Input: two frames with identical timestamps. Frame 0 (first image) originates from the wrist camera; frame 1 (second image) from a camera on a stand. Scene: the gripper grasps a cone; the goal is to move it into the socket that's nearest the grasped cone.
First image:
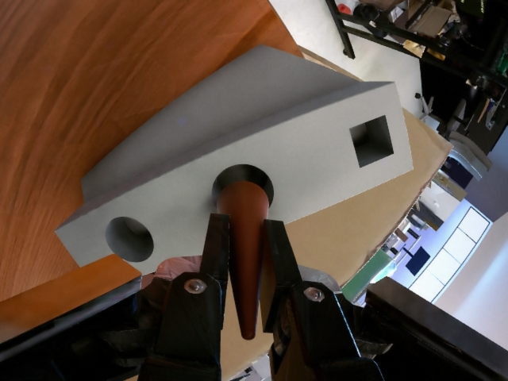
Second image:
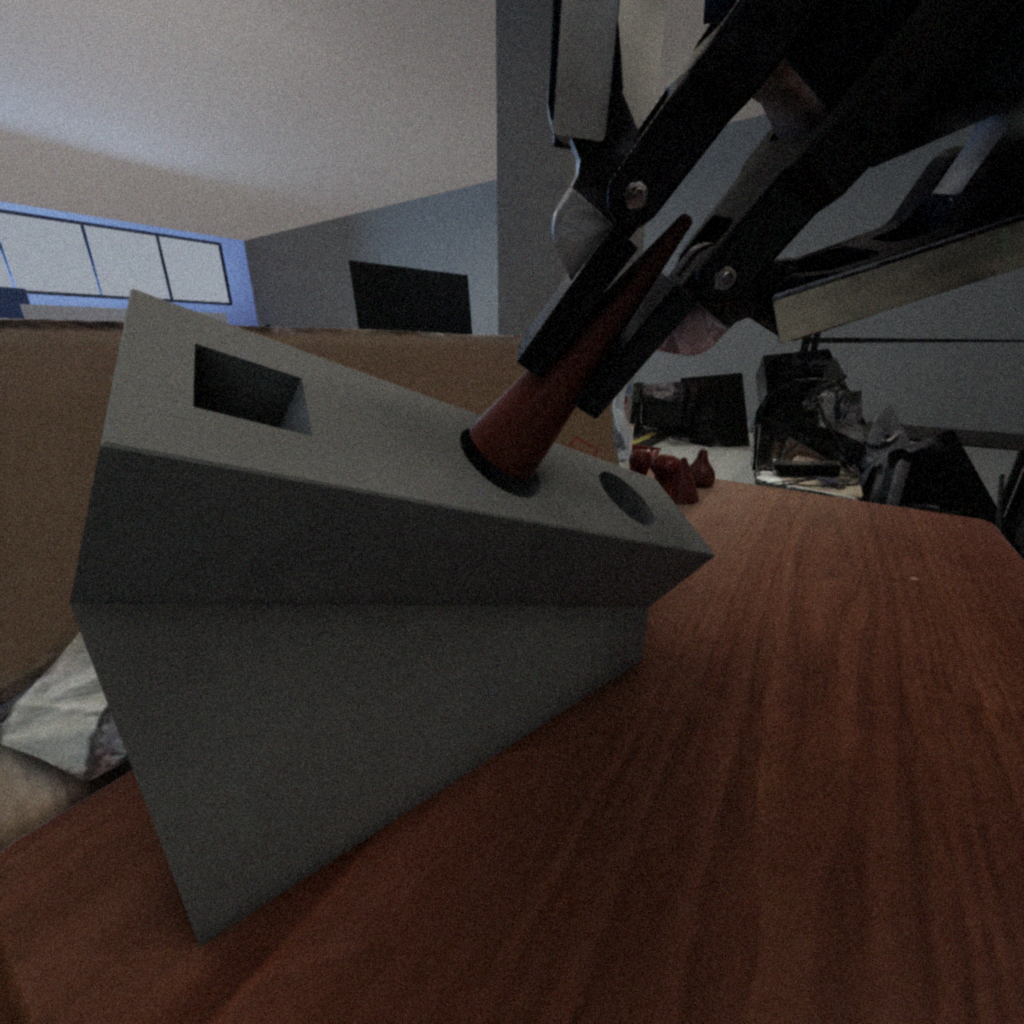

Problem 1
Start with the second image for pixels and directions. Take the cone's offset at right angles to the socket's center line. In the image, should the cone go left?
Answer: No
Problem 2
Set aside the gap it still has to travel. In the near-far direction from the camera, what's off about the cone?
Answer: It's too far from the camera.
